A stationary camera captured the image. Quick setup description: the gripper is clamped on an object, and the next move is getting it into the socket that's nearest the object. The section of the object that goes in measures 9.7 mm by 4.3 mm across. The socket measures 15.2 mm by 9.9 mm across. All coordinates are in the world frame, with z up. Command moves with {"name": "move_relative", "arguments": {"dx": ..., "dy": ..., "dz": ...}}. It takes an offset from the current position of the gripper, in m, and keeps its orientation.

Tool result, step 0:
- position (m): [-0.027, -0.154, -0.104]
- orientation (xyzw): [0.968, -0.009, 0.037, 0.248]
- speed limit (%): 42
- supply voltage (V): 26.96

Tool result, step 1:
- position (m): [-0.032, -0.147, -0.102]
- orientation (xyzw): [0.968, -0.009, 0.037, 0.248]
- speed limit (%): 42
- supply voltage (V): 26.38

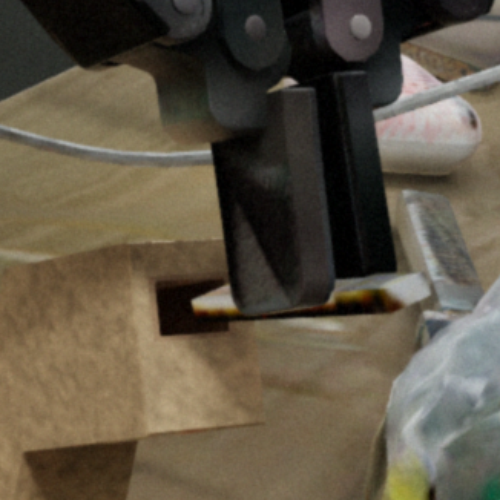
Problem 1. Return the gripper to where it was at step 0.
{"name": "move_relative", "arguments": {"dx": 0.005, "dy": -0.007, "dz": -0.002}}
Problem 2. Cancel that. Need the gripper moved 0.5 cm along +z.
{"name": "move_relative", "arguments": {"dx": 0.000, "dy": 0.000, "dz": 0.005}}
